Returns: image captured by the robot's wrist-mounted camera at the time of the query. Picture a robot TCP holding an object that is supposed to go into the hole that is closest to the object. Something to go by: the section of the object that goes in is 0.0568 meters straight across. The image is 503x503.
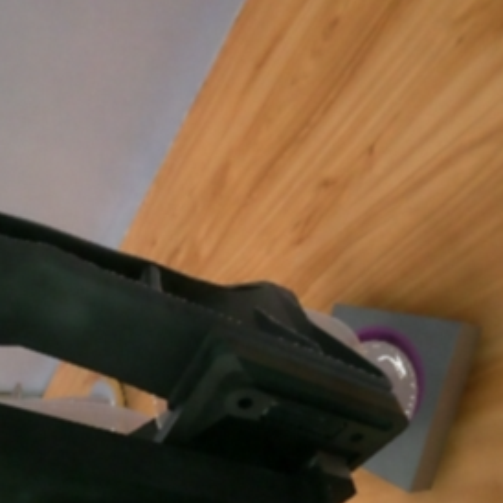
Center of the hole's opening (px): (369, 382)
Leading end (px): (370, 393)
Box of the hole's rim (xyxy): [329, 331, 418, 434]
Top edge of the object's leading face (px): (376, 342)
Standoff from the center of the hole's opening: 15 mm
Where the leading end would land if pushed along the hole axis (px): (386, 394)
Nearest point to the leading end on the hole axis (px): (352, 381)

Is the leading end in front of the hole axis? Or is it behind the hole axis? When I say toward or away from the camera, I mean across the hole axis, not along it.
In front

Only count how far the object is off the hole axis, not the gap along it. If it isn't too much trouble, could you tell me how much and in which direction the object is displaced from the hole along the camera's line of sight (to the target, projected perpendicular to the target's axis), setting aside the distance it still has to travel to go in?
12 mm toward the camera

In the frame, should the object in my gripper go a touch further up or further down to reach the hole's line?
up

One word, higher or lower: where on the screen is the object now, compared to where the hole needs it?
lower
